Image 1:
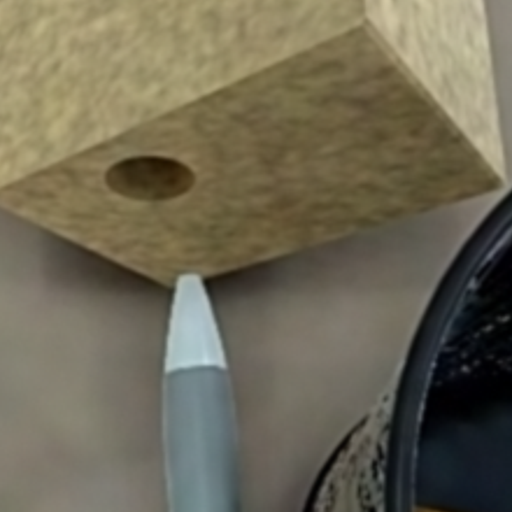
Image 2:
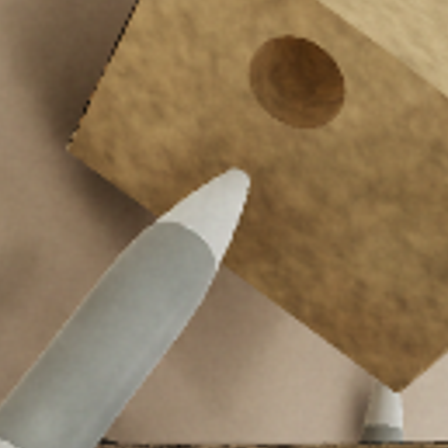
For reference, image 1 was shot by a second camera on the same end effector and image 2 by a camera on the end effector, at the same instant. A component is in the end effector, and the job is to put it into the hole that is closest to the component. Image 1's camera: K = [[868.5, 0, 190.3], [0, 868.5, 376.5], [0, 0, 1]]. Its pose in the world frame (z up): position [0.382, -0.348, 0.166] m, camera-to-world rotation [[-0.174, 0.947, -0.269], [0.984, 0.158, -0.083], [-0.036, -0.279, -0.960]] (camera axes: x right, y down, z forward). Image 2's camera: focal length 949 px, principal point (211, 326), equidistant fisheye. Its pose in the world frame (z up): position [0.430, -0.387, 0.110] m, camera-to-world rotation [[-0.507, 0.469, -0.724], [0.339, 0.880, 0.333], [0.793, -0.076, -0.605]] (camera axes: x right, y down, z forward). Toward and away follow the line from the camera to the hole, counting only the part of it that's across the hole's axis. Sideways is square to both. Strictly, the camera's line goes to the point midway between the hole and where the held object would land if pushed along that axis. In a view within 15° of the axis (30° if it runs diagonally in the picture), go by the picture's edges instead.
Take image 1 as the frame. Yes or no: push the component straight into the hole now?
No. Tilt the component's rear end 3 degrees left and 4 degrees towards the camera, pivoting on its leading end. Move the component 6 mm left and 5 mm towards the camera. Then push it straight in.
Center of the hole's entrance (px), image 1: (149, 179)
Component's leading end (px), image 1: (189, 276)
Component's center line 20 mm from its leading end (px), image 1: (197, 402)
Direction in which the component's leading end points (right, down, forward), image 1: [-0.06, -0.97, 0.22]
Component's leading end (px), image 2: (239, 178)
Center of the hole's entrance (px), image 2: (296, 83)
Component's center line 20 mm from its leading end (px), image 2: (162, 275)
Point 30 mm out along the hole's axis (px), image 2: (197, 199)
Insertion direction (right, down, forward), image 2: [0.43, -0.63, 0.65]
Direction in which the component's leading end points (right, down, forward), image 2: [0.46, -0.67, 0.59]
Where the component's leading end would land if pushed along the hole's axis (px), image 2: (280, 126)
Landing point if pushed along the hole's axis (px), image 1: (188, 194)
